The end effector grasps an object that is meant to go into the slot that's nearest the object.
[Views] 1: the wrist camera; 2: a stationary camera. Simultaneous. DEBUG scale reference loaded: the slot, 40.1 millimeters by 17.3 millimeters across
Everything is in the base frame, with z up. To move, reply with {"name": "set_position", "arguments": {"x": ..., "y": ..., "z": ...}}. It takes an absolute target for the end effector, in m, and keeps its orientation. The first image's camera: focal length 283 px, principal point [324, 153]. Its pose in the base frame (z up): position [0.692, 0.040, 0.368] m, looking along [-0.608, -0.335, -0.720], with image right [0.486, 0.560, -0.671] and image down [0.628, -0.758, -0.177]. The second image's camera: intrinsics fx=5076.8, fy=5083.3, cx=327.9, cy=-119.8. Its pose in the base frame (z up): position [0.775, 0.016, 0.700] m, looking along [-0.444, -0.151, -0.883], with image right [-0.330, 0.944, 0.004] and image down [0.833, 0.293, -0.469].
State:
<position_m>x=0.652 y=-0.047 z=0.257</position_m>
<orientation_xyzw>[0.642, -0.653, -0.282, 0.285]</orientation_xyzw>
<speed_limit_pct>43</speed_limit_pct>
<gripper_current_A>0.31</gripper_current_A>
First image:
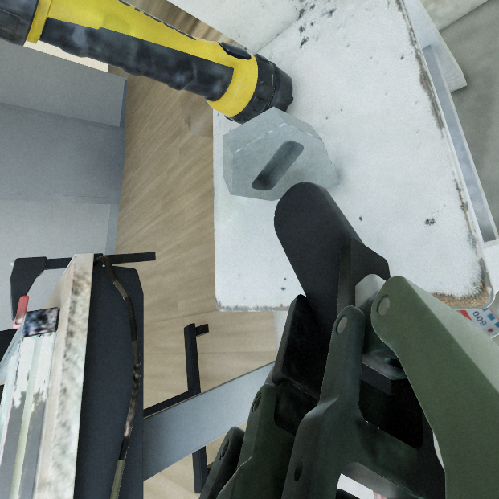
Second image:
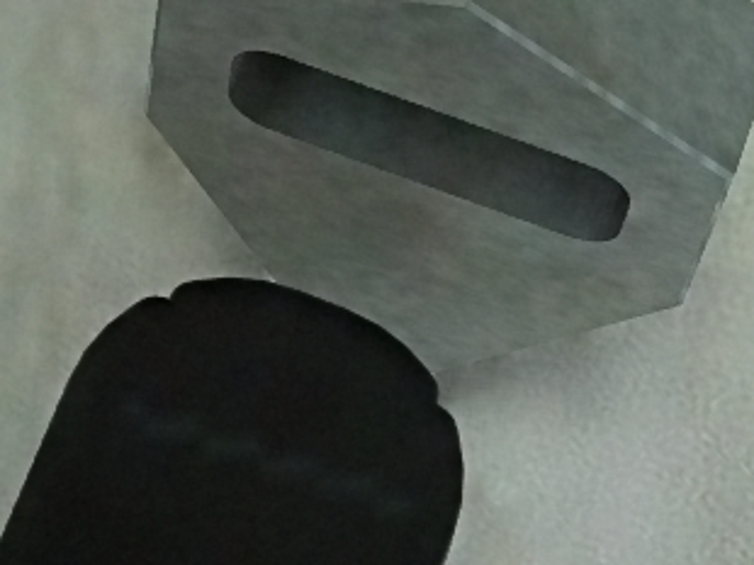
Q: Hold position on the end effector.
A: {"name": "set_position", "arguments": {"x": 0.652, "y": -0.047, "z": 0.257}}
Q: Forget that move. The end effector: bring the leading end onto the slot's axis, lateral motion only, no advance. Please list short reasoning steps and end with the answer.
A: Now at x=0.652 y=-0.047 z=0.257
Move by x=0.000 y=0.004 z=0.003
x: 0.652 + 0.000 = 0.652
y: -0.047 + 0.004 = -0.043
z: 0.257 + 0.003 = 0.260
Final answer: {"name": "set_position", "arguments": {"x": 0.652, "y": -0.043, "z": 0.260}}
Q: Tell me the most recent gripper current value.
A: 0.31 A
